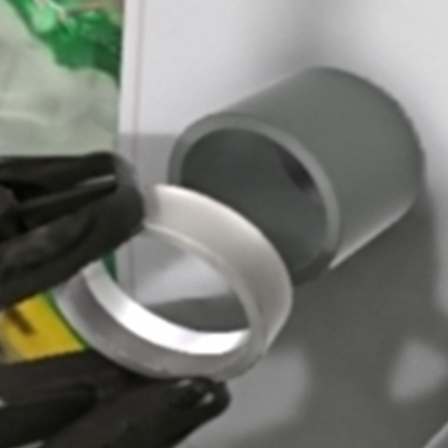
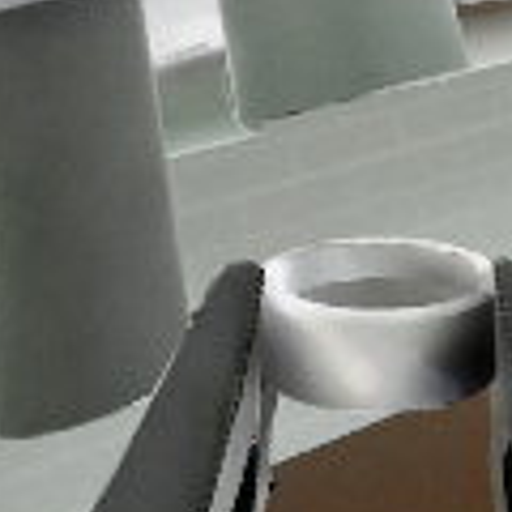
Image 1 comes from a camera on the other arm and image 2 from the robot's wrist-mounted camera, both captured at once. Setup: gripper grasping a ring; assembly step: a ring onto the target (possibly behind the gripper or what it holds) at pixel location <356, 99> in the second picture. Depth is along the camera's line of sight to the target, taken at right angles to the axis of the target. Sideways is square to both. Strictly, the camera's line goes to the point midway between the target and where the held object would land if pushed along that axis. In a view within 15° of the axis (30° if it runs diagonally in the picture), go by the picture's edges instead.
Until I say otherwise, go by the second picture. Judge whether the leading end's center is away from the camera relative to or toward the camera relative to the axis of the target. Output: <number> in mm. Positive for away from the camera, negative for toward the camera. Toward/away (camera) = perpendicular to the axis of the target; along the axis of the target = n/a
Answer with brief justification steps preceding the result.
The second picture: leading end at (378, 271), target at (356, 99)
The first picture: leading end at (188, 267), target at (253, 203)
Let g be the gap along the axis, d the offset away from the second picture's camera, and s the offset to the right in the second picture
s ≈ -1.5 mm
In the second picture it looks 17.3 mm out along the axis: 1.0 g - 0.01 d = 17.3
In the first picture it looks 10.9 mm out along the axis: 0.67 g - 0.63 d - 0.39 s = 10.9
Solving: g = 17.3 mm, d = 2.0 mm
Final answer: 2.0

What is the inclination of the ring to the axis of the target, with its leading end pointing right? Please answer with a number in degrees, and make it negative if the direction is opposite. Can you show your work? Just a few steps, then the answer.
Leading end at (378, 271)
10 mm back along its center line: (378, 377)
If it were straight, that would be at (400, 378)
The difference has a component of 22.1 px left
At about 9.83 px/mm, that's 22.1 / 9.83 = 2.2 mm
Its tail end leans asin(2.2 / 10) = 13° that way, so its leading end points right
Final answer: 13

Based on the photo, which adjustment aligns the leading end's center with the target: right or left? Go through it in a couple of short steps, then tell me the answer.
Leading end at (378, 271), target at (356, 99)
Gap along the axis ≈ 17.4 mm
Pushed straight on, it lands at (343, 102)
Its miss has a component of 14.0 px left
Scale that way ≈ 9.07 px/mm
Offset = 14.0 / 9.07 = 1.5 mm
Final answer: right

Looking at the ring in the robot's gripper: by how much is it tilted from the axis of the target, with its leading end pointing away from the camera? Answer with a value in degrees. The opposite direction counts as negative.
-7
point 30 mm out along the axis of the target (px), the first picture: (99, 298)
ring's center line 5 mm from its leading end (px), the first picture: (169, 292)
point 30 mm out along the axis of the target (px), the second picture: (423, 411)
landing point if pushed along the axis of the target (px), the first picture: (270, 215)
